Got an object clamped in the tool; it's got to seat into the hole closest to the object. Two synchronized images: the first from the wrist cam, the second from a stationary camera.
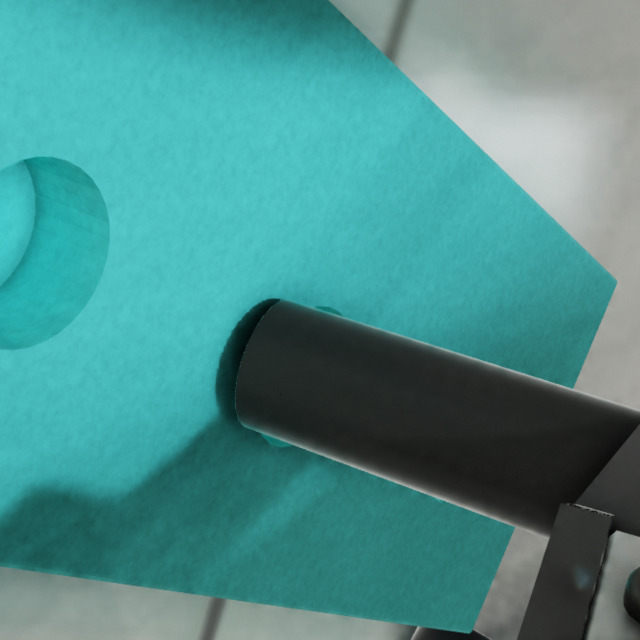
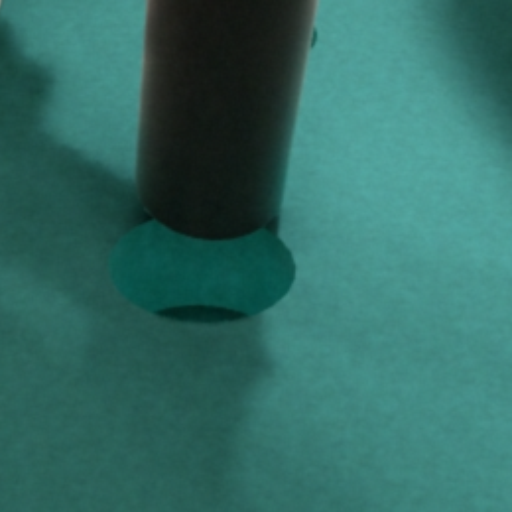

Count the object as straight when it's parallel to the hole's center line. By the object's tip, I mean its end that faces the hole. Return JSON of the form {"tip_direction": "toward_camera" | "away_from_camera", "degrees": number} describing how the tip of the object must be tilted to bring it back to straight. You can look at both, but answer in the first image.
{"tip_direction": "away_from_camera", "degrees": 13.7}
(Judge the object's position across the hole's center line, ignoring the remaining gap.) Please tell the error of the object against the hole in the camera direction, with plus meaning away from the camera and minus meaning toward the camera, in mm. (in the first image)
-14 mm
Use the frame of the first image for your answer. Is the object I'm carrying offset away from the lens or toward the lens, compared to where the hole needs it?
It's offset toward the lens.
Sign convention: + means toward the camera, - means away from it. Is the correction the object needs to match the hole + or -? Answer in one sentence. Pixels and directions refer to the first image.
The correction is -.
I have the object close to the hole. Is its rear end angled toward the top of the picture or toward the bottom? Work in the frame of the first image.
Top
